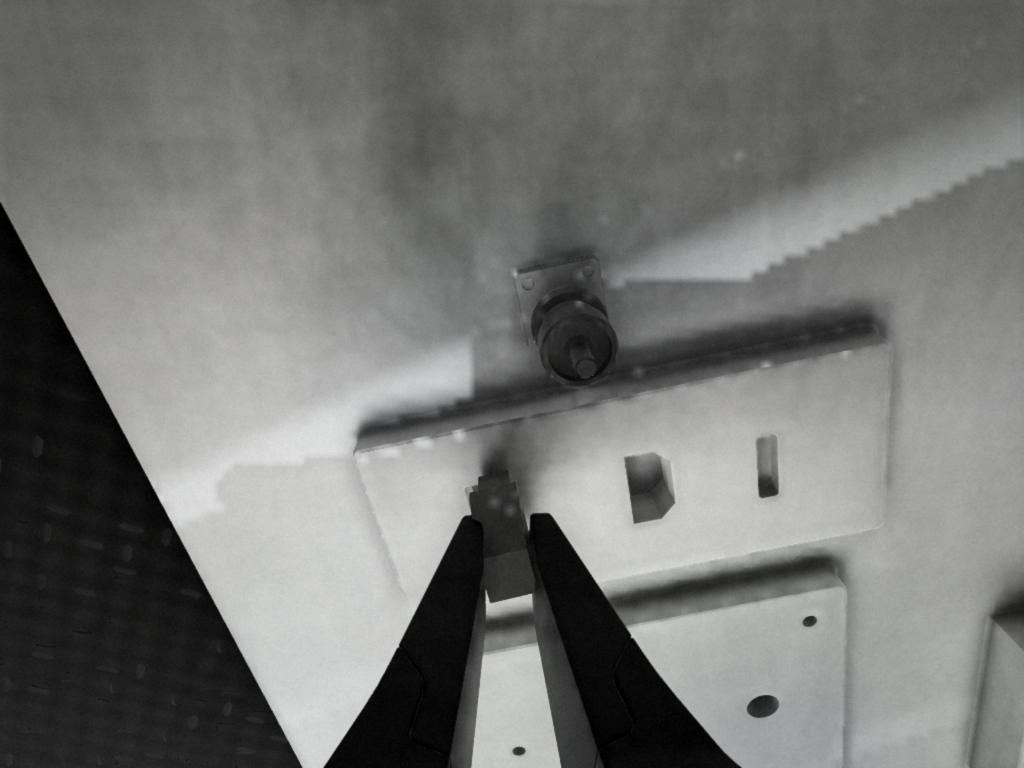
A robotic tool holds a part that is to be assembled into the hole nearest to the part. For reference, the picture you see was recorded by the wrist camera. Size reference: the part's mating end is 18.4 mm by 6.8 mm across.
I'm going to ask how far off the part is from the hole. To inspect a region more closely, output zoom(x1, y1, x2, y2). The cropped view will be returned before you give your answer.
zoom(400, 420, 630, 650)
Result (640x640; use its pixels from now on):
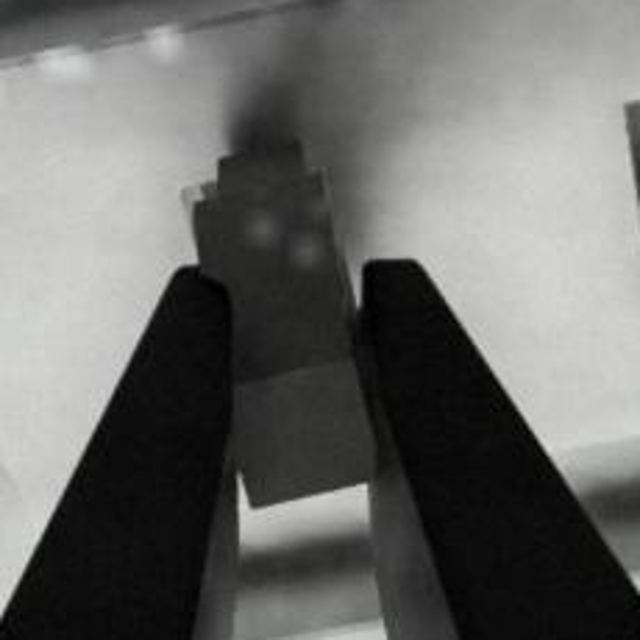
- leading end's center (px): (286, 249)
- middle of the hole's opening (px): (251, 276)
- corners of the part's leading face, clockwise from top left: (217, 158), (301, 138), (352, 337), (272, 356)
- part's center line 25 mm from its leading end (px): (300, 430)
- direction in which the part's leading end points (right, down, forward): [-0.05, -0.30, 0.95]
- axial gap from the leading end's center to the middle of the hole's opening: 2.9 mm
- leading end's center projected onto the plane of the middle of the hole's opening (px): (285, 228)
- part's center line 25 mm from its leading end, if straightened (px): (298, 471)

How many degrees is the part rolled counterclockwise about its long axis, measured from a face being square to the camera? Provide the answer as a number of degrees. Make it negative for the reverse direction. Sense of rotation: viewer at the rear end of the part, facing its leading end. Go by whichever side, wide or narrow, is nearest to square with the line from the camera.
+9.5

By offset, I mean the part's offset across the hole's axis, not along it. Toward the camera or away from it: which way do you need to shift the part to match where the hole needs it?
Away

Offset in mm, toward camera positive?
4.6 mm

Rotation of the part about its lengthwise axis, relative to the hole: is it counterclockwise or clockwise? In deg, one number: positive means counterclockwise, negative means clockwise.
+1.3

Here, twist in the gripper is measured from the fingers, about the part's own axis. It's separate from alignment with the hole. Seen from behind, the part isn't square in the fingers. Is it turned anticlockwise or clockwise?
anticlockwise

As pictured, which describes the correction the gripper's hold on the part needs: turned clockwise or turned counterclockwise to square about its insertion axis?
It needs to be turned clockwise.

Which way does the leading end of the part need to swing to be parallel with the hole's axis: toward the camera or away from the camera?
toward
